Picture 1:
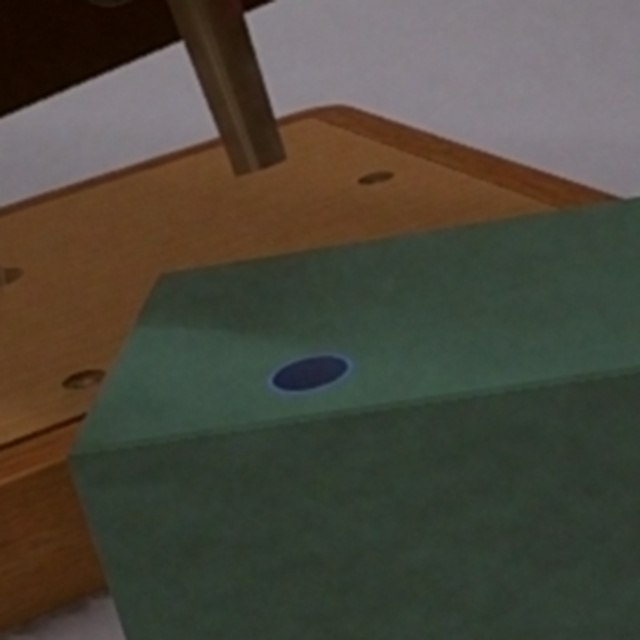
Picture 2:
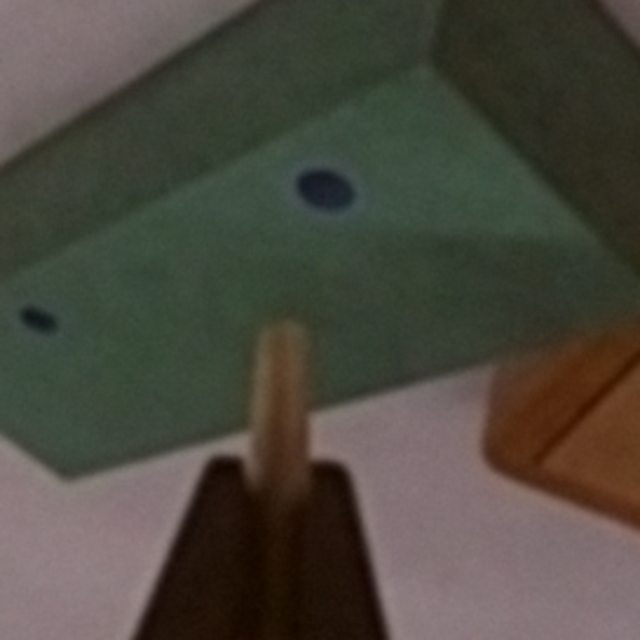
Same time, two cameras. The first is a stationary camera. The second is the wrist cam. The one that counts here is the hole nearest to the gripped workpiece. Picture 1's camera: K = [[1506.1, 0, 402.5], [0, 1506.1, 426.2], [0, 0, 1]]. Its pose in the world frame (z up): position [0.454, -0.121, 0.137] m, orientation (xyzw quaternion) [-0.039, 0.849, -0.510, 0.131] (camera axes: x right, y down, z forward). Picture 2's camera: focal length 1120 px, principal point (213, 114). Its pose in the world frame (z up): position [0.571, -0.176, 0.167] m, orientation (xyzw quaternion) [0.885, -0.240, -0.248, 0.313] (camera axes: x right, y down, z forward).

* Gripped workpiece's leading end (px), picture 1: (261, 167)
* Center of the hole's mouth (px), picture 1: (309, 373)
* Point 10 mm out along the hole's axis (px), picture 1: (287, 278)
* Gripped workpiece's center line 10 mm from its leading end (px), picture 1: (224, 59)
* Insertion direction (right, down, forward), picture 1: [0.18, 0.88, 0.45]
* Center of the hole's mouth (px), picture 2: (325, 190)
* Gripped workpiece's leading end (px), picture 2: (284, 334)
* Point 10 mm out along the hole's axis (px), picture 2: (305, 254)
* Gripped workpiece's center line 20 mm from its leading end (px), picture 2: (277, 517)
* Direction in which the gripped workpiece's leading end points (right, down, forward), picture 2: [0.08, -0.71, 0.70]
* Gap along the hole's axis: 20.9 mm
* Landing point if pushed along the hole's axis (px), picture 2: (327, 192)
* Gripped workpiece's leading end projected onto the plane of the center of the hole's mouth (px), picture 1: (309, 371)

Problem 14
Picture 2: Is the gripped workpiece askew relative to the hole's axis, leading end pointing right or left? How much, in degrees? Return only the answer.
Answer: 13° left

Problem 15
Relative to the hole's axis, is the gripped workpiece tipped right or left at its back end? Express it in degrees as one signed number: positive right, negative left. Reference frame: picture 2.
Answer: 13

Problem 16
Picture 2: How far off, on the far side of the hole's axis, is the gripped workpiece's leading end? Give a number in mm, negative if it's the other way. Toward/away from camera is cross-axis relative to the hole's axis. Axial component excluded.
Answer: 0.1

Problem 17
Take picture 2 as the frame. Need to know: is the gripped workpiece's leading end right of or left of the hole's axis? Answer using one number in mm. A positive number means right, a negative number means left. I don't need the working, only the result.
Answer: 0.3
